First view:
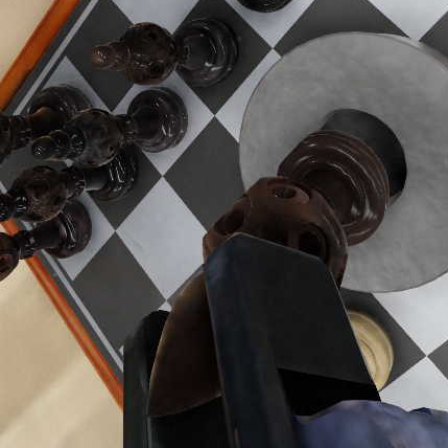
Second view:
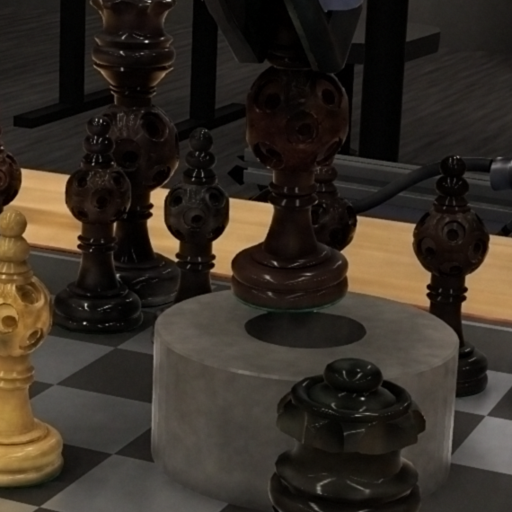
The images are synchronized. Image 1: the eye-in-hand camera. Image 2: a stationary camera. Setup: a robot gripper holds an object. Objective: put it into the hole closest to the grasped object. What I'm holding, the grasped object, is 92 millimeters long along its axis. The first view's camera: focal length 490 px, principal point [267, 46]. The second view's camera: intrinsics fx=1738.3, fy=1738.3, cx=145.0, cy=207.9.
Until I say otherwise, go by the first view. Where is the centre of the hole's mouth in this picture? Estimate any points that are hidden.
[353, 161]
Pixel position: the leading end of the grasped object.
[336, 182]
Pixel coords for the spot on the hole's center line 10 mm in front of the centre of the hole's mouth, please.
[344, 169]
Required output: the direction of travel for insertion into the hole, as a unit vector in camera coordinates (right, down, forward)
[0.41, -0.01, 0.91]
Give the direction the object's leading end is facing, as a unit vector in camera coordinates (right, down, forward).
[0.37, -0.04, 0.93]
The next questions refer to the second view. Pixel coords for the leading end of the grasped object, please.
[288, 293]
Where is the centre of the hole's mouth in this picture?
[306, 328]
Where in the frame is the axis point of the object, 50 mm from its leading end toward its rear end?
[294, 106]
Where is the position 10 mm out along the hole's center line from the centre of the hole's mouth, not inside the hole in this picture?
[307, 292]
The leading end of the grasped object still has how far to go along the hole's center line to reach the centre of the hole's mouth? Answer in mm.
9 mm
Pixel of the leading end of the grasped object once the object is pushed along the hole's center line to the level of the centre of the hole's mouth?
[286, 326]
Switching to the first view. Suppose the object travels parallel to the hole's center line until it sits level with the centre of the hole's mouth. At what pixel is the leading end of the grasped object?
[344, 174]
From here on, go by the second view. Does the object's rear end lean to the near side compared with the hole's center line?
yes
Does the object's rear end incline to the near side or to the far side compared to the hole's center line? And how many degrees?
near side, 3 deg
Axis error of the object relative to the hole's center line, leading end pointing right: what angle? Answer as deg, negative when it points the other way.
1
